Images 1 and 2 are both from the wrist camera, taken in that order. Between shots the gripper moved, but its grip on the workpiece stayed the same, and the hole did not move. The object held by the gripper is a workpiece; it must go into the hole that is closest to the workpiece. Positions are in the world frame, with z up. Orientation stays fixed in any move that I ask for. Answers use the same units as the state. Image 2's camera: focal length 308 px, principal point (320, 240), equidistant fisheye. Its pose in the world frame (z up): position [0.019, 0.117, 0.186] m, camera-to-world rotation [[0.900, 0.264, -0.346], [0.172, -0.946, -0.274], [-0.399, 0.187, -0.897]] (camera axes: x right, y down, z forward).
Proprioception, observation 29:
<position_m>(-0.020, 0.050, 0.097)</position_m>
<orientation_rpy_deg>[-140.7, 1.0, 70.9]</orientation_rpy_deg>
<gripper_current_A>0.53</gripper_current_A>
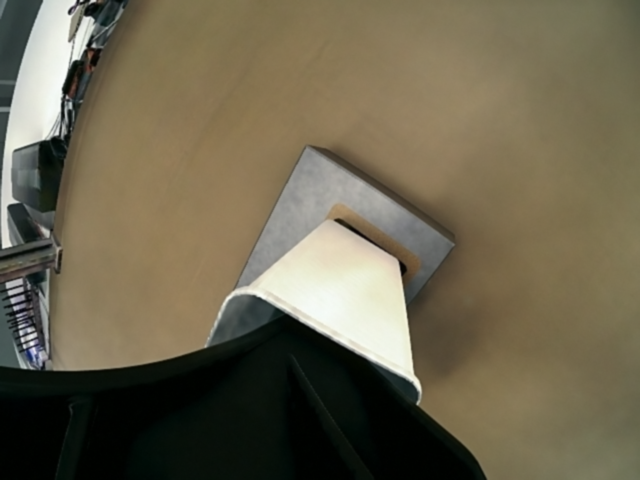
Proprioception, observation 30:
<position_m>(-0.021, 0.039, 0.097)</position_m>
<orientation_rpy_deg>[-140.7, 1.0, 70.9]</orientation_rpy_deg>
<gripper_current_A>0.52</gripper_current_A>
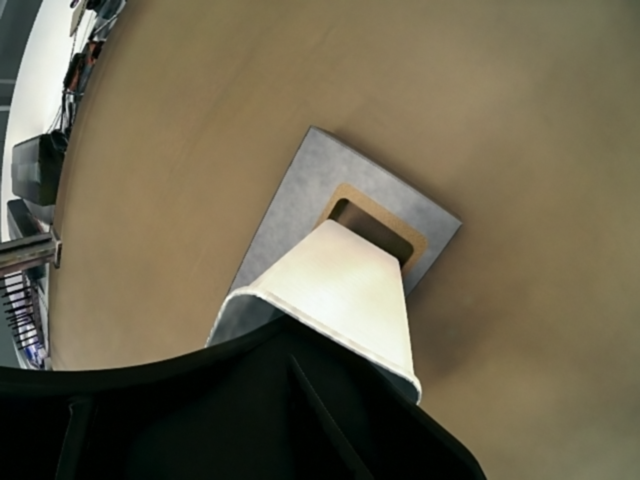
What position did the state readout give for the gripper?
(-0.021, 0.039, 0.097)
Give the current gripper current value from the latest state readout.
0.52 A
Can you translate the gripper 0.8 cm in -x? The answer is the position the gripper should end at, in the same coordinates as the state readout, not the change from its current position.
(-0.029, 0.039, 0.097)
